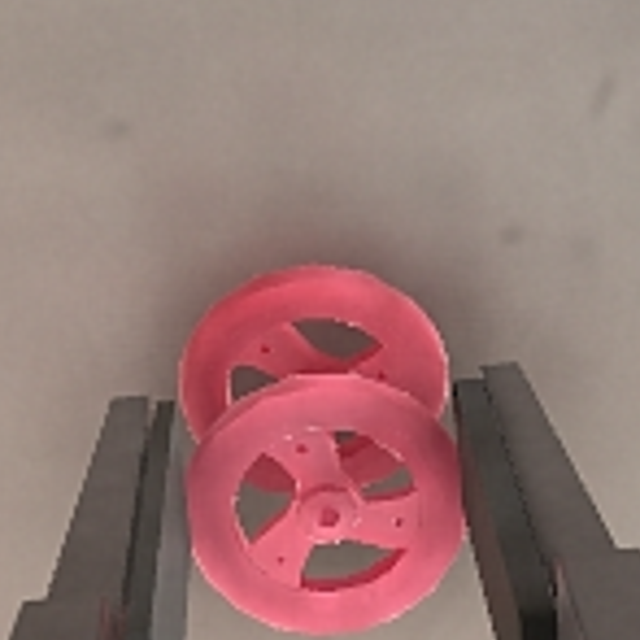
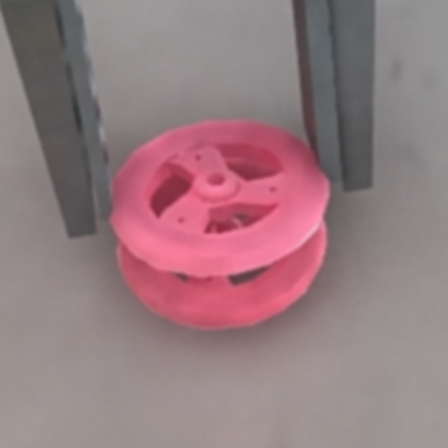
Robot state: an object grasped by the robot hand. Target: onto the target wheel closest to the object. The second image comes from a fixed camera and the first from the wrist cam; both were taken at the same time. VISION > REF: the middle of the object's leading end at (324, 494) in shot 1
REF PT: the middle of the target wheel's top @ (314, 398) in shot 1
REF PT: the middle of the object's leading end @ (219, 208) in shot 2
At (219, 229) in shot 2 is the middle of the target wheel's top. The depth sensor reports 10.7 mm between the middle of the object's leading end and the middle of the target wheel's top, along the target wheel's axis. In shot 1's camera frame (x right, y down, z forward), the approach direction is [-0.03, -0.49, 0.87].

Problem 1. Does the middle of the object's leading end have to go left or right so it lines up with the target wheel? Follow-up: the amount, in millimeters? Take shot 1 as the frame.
left, 0.4 mm

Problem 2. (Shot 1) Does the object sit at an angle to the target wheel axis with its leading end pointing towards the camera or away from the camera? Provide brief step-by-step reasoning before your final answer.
If it were straight, the object would be seen about 39° from end-on
It's seen about 29° from end-on
Its back end leans 39 - 29 = 10° towards the camera, so its leading end points away from the camera
Final answer: away

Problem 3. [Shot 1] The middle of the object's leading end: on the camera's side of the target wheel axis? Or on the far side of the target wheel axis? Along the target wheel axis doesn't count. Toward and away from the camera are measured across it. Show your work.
Shot 1: leading end at (324, 494), target wheel at (314, 398)
Shot 2: leading end at (219, 208), target wheel at (219, 229)
Let g be the gap along the axis, d the offset away from shot 1's camera, and s the offset to the right in shot 1
s ≈ 0.4 mm
In shot 1 it looks 10.4 mm out along the axis: 0.58 g + 0.82 d = 10.4
In shot 2 it looks 3.0 mm out along the axis: 0.64 g - 0.77 d + 0.01 s = 3.0
Solving: g = 10.8 mm, d = 5.1 mm
Final answer: far side
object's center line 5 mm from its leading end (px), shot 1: (327, 518)
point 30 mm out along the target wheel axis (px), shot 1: (327, 580)
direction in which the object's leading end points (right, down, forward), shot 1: [-0.02, -0.34, 0.94]
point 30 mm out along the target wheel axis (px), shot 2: (198, 86)
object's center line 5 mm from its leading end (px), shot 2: (215, 180)
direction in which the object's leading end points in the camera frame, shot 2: [0.12, 0.81, 0.58]
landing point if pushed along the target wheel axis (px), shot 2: (226, 256)
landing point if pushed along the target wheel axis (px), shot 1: (320, 434)

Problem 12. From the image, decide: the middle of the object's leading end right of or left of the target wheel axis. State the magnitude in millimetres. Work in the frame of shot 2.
right, 0.5 mm
